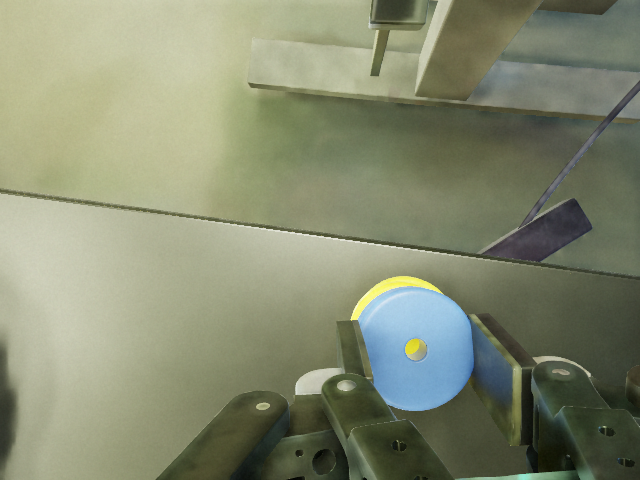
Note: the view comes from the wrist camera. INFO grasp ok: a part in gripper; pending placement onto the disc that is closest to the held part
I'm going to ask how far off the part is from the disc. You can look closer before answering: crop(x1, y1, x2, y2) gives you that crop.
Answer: crop(300, 240, 490, 430)
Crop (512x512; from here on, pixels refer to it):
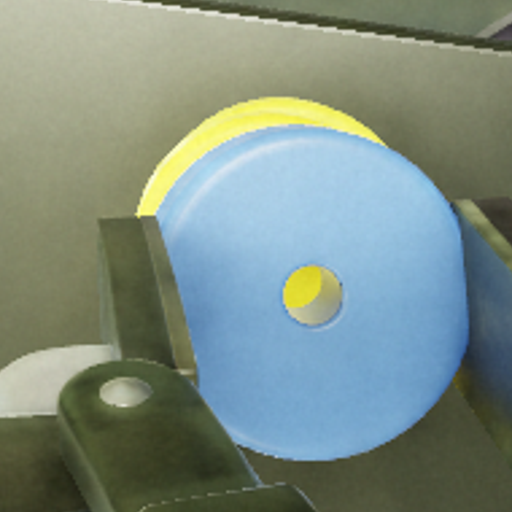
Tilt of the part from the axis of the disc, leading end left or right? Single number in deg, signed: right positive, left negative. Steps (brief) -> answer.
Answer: Leading end at (294, 279)
10 mm back along its center line: (312, 294)
If it were straight, that would be at (304, 295)
The difference has a component of 7.9 px right
At about 9.23 px/mm, that's 7.9 / 9.23 = 0.9 mm
Its rear end leans asin(0.9 / 10) = 5° that way, so its leading end points left
So: -5
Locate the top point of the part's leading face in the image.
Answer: (293, 123)
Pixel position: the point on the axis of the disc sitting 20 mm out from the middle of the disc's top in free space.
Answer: (291, 281)
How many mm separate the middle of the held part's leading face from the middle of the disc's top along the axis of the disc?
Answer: Unclear when looking along the axis: probably 9 to 29 mm. A look from the side would settle it.
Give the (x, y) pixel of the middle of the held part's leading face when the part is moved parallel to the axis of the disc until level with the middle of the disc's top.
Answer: (277, 254)
